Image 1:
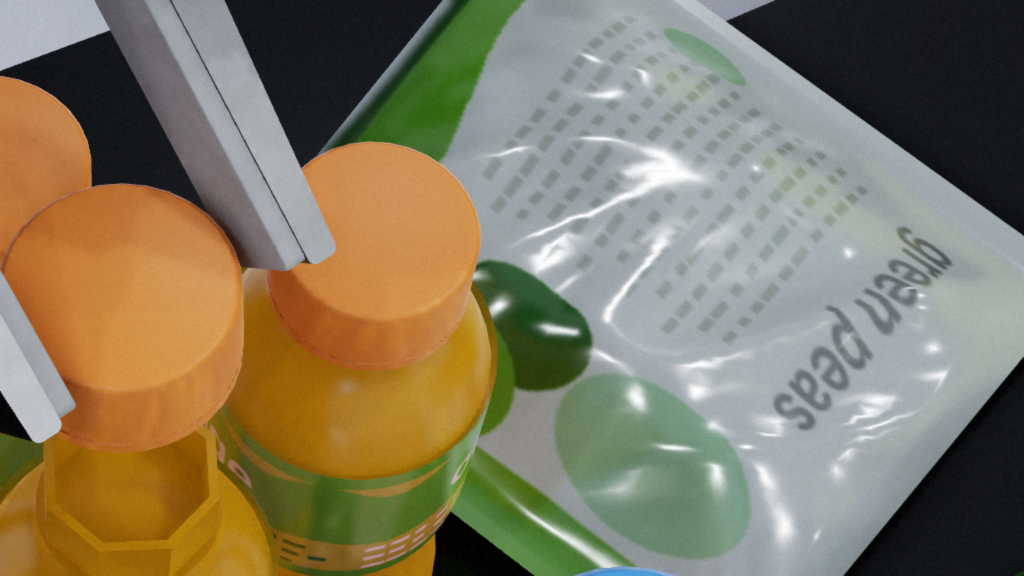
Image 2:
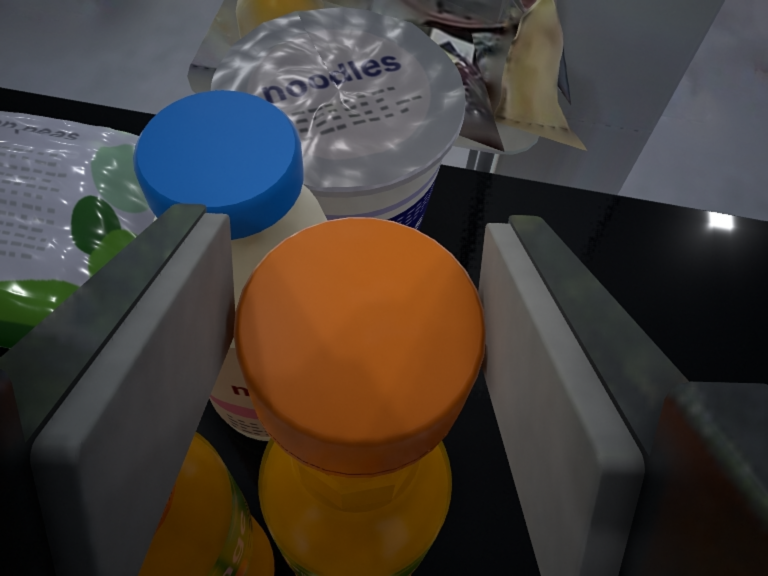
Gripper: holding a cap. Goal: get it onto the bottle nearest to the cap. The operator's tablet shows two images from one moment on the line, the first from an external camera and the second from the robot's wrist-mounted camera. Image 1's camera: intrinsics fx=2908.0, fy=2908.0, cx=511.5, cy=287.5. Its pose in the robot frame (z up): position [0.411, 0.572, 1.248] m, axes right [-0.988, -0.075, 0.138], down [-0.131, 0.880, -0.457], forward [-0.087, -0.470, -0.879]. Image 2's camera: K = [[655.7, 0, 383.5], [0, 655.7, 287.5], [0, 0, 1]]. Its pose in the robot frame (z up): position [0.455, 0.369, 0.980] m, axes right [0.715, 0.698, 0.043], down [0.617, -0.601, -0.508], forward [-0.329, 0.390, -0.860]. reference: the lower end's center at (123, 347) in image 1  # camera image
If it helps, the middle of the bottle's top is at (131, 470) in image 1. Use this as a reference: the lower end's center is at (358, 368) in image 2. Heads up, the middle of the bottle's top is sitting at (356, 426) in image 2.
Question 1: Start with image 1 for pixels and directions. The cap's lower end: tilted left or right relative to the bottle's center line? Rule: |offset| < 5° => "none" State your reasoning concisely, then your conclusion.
Lower end at (123, 347)
10 mm back along its center line: (121, 311)
If it were straight, that would be at (125, 314)
The difference has a component of 3.5 px left
At about 7.59 px/mm, that's 3.5 / 7.59 = 0.5 mm
Its tail end leans asin(0.5 / 10) = 3° that way, so its lower end points right
Answer: none
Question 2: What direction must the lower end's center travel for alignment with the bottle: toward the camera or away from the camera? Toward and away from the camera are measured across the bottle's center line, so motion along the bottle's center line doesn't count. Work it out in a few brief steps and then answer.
Image 1: lower end at (123, 347), bottle at (131, 470)
Image 2: lower end at (358, 368), bottle at (356, 426)
Let g be the gap along the axis, d the offset away from image 1's camera, and s the offset to the right in image 1
s ≈ -2.0 mm
In image 1 it looks 16.6 mm out along the axis: 0.4 g + 0.92 d + 0.01 s = 16.6
In image 2 it looks 8.5 mm out along the axis: 0.32 g - 0.74 d + 0.6 s = 8.5
Solving: g = 35.9 mm, d = 2.4 mm
Answer: Toward
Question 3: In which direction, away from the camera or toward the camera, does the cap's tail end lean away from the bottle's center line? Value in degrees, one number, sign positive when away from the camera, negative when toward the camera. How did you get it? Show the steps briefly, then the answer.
If it were straight, the cap would be seen about 26° from end-on
It's seen about 28° from end-on
Its tail end leans 28 - 26 = 2° away from the camera, so its lower end points toward the camera
Answer: +2
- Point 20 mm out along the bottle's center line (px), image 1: (135, 413)
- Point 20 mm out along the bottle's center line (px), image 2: (357, 388)
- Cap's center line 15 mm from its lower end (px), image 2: (361, 327)
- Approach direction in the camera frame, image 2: [-0.04, 0.51, 0.86]
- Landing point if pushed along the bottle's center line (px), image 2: (356, 441)
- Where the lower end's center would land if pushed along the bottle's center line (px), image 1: (118, 454)
